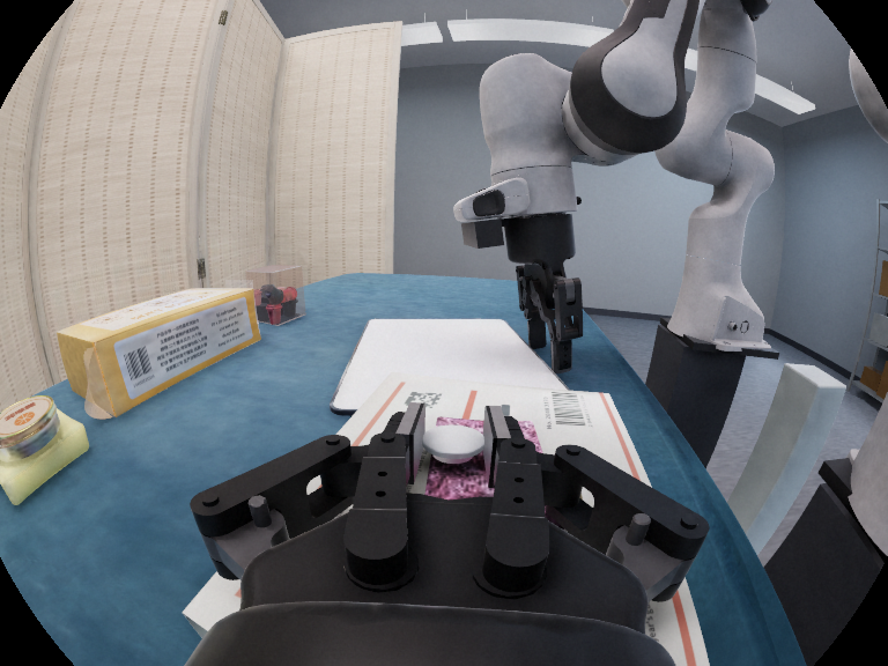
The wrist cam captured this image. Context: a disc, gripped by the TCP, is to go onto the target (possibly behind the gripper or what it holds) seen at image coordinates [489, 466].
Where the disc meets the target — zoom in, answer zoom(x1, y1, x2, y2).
zoom(270, 250, 610, 590)
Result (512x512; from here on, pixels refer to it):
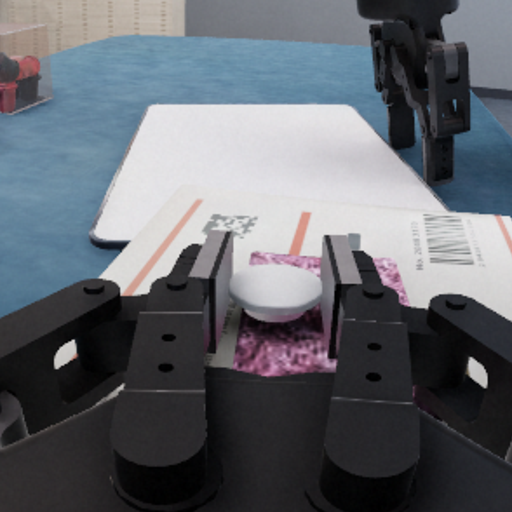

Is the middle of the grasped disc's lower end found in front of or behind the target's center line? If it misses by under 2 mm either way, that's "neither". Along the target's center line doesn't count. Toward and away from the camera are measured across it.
Behind

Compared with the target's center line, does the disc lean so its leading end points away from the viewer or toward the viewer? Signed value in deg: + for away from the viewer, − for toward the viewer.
-8

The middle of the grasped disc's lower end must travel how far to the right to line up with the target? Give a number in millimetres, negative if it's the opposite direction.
17.1

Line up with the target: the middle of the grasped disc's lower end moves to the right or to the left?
Right

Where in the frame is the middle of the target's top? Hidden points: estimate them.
[329, 326]

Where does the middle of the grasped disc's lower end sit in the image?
[274, 306]

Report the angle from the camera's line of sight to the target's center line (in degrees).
51

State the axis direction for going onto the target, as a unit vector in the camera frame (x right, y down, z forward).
[-0.03, 0.96, 0.29]

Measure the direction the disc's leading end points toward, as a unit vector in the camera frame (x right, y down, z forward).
[-0.03, 0.99, 0.16]

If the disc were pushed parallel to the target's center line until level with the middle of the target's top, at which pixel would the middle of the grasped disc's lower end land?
[274, 315]

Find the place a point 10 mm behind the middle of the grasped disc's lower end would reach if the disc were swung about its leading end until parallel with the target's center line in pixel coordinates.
[276, 280]
